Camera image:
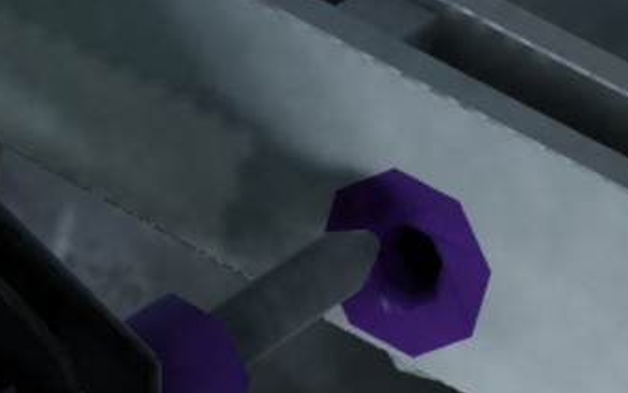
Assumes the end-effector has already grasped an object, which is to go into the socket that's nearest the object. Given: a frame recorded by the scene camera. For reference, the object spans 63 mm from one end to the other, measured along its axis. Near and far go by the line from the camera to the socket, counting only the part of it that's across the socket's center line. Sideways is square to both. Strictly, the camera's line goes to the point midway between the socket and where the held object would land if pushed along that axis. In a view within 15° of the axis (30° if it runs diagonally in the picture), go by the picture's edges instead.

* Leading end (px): [369, 242]
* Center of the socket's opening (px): [404, 263]
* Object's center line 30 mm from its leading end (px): [174, 375]
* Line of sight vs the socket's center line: 36°
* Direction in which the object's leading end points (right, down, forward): [0.55, -0.38, 0.75]
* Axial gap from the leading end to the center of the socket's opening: 0.86 cm
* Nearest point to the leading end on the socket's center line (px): [356, 293]
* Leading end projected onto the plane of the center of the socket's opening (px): [417, 212]
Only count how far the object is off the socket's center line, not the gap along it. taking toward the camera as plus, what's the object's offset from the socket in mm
+4.3 mm
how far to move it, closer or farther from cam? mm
farther, 4.3 mm
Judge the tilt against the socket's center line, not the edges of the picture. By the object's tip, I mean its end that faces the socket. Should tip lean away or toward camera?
away
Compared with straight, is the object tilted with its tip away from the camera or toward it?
It's tilted with its tip toward the camera.
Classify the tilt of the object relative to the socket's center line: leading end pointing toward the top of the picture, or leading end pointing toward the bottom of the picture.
Up
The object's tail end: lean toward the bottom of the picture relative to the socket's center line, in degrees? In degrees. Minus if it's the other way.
2
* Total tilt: 6°
